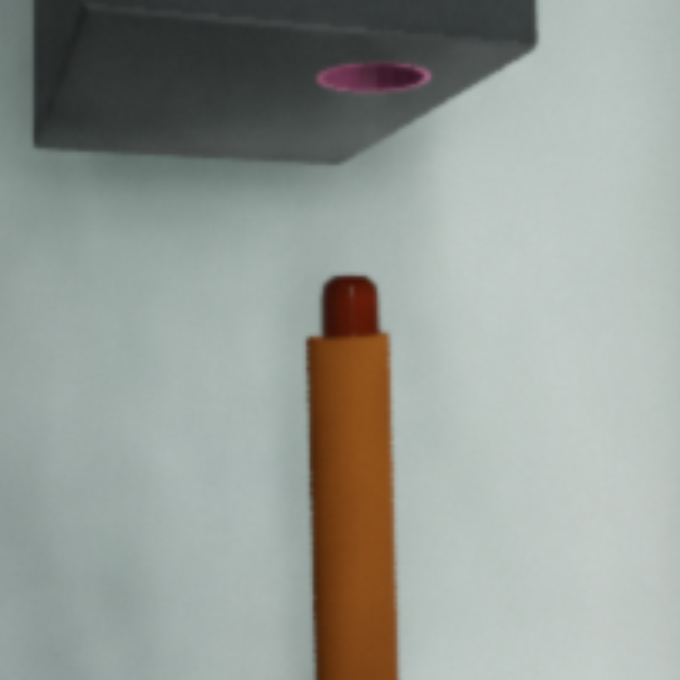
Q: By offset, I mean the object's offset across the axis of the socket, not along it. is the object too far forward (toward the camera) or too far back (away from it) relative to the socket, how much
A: too far back, 3.6 mm
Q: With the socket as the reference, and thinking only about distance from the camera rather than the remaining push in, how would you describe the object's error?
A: Further from the camera than the target
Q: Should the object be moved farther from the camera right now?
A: No
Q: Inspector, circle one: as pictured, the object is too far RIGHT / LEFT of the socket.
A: Left
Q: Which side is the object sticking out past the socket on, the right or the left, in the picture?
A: left
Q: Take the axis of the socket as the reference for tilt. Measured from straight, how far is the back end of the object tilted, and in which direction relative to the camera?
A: 3°, away from the camera
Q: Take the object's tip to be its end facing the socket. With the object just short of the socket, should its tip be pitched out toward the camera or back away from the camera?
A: Back away from the camera
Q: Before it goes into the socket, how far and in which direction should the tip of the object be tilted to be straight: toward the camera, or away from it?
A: 3° away from the camera
